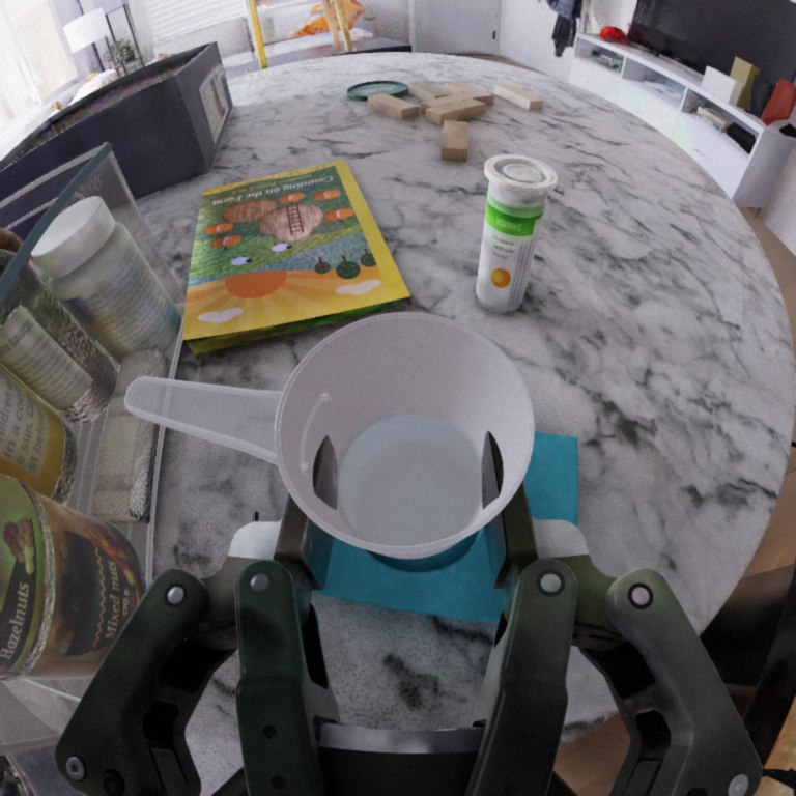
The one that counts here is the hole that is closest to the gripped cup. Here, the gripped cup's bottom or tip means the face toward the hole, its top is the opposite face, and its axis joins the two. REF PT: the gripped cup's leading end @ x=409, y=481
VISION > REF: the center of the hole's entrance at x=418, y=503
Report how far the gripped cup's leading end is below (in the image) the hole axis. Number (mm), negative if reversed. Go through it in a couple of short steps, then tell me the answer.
Bottom at x=409, y=481, hole at x=418, y=503
Gap along the axis ≈ 28.8 mm
Pushed straight in, it lands at x=411, y=506
Its miss has a component of 2.8 px toward the bottom of the picture
Scale that way ≈ 2.72 px/mm
Offset = 2.8 / 2.72 = 1.0 mm
Answer: 1.0
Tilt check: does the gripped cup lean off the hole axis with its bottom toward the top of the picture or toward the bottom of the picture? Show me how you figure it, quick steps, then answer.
Bottom at x=409, y=481
30 mm back along its center line: x=405, y=449
If it were straight, that would be at x=407, y=438
The difference has a component of 11.0 px toward the bottom of the picture
At about 4.26 px/mm, that's 11.0 / 4.26 = 2.6 mm
Its top leans asin(2.6 / 30) = 5° that way, so its bottom points toward the top of the picture
Answer: Up
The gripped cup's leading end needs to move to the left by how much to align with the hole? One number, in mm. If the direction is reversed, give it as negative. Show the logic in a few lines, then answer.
Bottom at x=409, y=481, hole at x=418, y=503
Gap along the axis ≈ 28.8 mm
Pushed straight in, it lands at x=411, y=506
Its miss has a component of 7.4 px to the left
Scale that way ≈ 2.85 px/mm
Offset = 7.4 / 2.85 = 2.6 mm
Answer: -2.6
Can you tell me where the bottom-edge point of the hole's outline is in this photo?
x=419, y=573
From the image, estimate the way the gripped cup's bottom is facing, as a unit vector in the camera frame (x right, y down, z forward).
[0.06, 0.42, 0.90]
